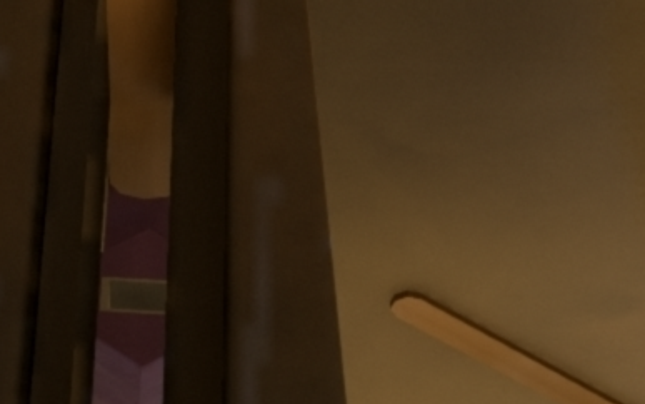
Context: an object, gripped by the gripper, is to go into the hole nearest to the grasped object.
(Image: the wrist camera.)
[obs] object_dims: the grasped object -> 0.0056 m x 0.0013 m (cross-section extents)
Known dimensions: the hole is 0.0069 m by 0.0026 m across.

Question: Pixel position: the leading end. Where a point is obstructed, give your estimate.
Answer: (144, 191)
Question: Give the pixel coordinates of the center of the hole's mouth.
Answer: (145, 296)
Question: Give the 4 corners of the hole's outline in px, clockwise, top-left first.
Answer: (109, 280), (183, 284), (182, 312), (107, 308)
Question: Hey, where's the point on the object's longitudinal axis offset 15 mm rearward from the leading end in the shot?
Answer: (145, 108)
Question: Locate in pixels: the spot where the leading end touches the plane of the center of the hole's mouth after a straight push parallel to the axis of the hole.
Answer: (140, 264)
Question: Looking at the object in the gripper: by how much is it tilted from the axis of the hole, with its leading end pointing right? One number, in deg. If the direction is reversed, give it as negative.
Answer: 1
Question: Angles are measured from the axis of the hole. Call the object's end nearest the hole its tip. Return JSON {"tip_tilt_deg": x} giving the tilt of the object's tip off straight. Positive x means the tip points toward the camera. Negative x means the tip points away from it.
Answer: {"tip_tilt_deg": 4}
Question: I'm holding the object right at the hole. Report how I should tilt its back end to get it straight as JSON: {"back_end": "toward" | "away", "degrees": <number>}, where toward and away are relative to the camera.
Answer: {"back_end": "toward", "degrees": 4}
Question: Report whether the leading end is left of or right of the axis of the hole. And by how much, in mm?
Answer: 1 mm left
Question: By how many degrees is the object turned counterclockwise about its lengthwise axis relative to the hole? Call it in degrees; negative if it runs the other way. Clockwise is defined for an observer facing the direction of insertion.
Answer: 0
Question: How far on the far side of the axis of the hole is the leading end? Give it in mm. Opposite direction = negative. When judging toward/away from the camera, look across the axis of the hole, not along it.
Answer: 3
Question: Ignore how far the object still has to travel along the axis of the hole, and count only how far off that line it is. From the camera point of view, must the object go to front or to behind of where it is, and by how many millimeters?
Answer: To front, 3 mm
